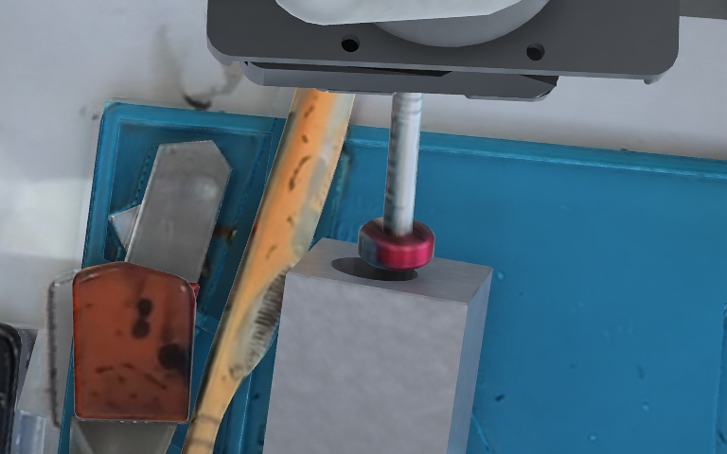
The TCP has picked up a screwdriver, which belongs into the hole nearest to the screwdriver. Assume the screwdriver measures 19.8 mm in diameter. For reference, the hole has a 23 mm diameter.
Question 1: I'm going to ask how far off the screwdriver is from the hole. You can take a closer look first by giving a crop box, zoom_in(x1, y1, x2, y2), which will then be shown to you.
zoom_in(240, 70, 530, 360)
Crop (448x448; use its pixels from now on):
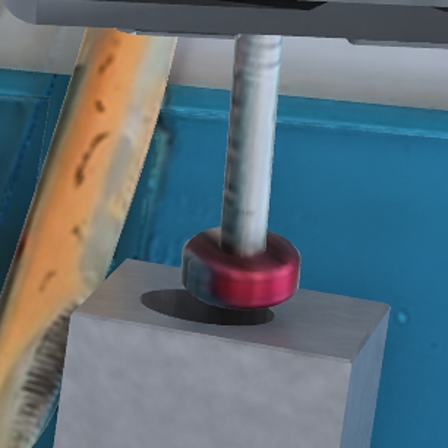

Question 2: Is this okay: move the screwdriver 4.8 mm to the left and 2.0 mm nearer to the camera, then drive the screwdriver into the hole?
Not yet. Swing the screwdriver's rear end 3.1° to the right and 12.7° further from the camera, pivoting on its leading end. Then make that move, and slide it straight in.
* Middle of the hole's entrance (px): (207,307)
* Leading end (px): (239,286)
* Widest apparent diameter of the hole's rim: 138 px
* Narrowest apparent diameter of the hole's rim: 32 px
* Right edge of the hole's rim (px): (275,316)
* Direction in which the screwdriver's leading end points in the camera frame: [-0.07, 0.90, 0.43]
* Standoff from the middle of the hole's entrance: 3.9 mm
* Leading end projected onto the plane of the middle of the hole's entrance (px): (236,308)
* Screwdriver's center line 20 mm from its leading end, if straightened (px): (255,171)
